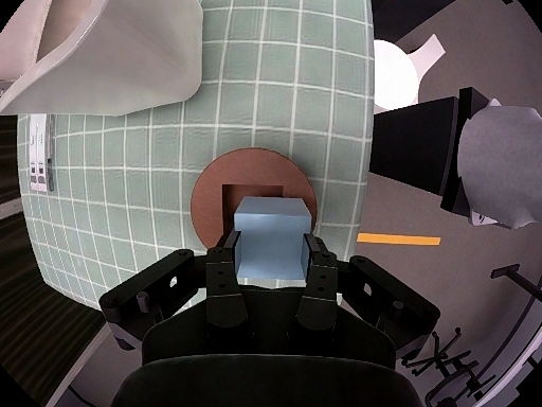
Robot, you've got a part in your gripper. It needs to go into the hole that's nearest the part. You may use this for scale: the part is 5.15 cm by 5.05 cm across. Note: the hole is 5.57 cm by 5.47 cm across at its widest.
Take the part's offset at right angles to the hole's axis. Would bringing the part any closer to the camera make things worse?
No
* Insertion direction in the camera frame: [0.00, -0.26, 0.97]
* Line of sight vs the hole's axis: 18 degrees
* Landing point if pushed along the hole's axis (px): (272, 222)
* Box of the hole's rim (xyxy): [221, 184, 284, 242]
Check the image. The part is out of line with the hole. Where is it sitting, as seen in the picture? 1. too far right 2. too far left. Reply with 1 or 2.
1
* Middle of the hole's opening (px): (252, 214)
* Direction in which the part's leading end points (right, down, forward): [0.01, -0.25, 0.97]
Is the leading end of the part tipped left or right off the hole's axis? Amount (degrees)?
0 degrees
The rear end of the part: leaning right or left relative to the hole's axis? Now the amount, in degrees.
0 degrees
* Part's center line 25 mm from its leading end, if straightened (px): (272, 235)
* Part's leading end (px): (272, 224)
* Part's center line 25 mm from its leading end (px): (271, 234)
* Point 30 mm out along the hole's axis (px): (249, 225)
